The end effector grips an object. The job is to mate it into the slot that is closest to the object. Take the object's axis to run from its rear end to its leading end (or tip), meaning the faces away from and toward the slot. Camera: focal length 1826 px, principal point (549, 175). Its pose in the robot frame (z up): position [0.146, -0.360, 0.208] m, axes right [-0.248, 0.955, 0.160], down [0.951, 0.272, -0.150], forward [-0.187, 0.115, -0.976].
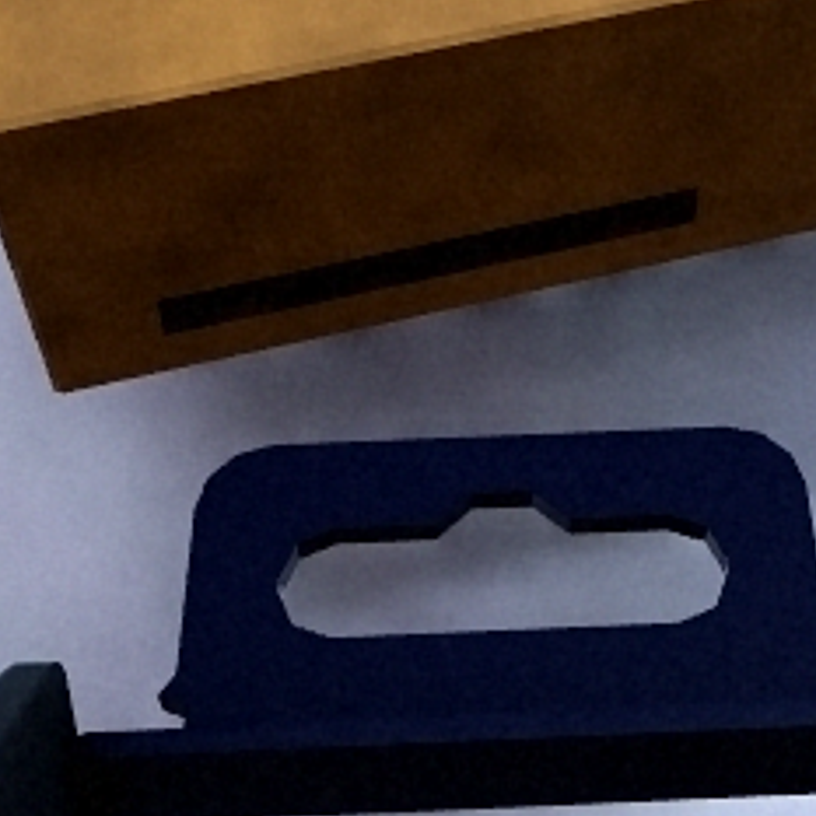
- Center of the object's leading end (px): (500, 443)
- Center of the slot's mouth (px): (435, 260)
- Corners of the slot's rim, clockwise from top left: (155, 301), (699, 187), (694, 222), (163, 335)
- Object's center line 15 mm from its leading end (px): (505, 637)
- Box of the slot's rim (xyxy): [155, 187, 699, 335]
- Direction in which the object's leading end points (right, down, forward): [-0.04, -0.72, 0.69]
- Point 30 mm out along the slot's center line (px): (536, 596)
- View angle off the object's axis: 54°
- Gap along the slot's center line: 21.8 mm
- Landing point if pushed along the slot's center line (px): (426, 203)
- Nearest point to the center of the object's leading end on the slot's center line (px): (506, 495)
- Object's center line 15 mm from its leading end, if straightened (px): (559, 639)
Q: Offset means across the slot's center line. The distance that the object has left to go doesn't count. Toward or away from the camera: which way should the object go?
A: Away from the camera
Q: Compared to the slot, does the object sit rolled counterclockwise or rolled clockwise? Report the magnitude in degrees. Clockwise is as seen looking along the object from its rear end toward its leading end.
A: 1° counterclockwise
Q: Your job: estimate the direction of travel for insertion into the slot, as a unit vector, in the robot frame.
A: [-0.76, -0.40, -0.51]
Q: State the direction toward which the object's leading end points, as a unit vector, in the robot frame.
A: [-0.80, -0.16, -0.57]
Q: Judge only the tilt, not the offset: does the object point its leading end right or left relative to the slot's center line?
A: Right
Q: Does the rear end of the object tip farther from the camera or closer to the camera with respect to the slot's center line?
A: Closer
